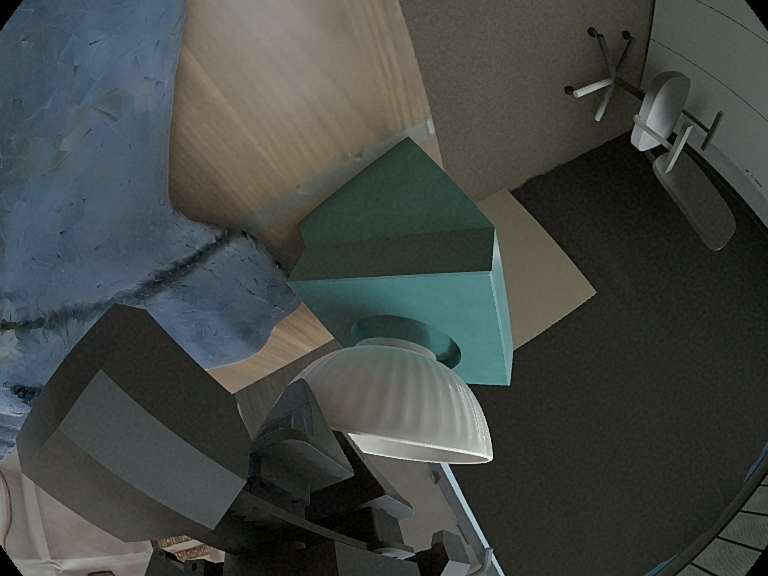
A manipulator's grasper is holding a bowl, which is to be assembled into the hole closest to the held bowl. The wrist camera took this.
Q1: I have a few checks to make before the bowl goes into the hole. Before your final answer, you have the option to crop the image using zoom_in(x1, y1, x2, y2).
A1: zoom_in(260, 250, 480, 470)
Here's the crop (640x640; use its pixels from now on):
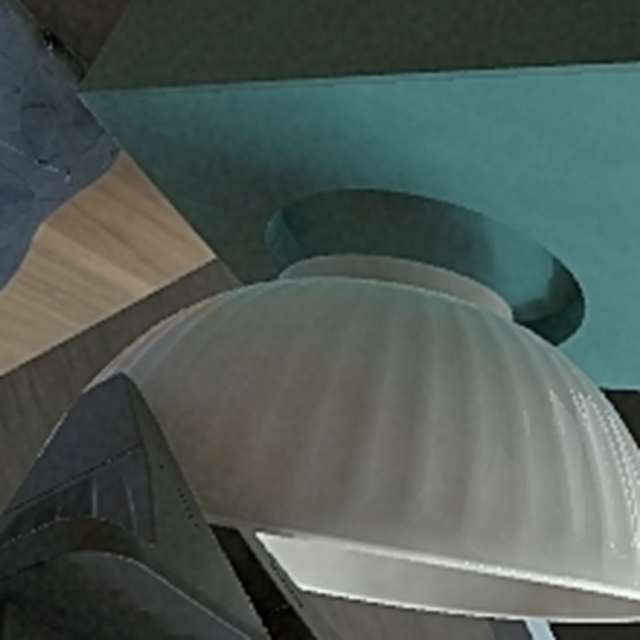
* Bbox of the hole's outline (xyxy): [265, 188, 584, 358]
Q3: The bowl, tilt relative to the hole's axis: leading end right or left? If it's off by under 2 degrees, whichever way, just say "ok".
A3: Left
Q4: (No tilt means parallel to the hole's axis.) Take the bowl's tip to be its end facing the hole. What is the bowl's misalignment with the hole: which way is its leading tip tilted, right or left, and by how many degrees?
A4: Left, 6 degrees
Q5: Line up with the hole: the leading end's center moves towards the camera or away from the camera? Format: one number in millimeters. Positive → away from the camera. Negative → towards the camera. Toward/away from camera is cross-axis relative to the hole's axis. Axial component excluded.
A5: +1.3
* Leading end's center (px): (394, 306)
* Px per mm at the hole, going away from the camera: 1.8
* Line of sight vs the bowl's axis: 69 degrees
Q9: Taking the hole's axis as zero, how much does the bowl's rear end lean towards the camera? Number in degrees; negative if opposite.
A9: -3
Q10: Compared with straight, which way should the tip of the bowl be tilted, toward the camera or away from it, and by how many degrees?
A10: Away from the camera, 3°
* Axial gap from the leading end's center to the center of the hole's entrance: 8.2 mm
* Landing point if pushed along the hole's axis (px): (403, 277)
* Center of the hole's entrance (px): (422, 285)
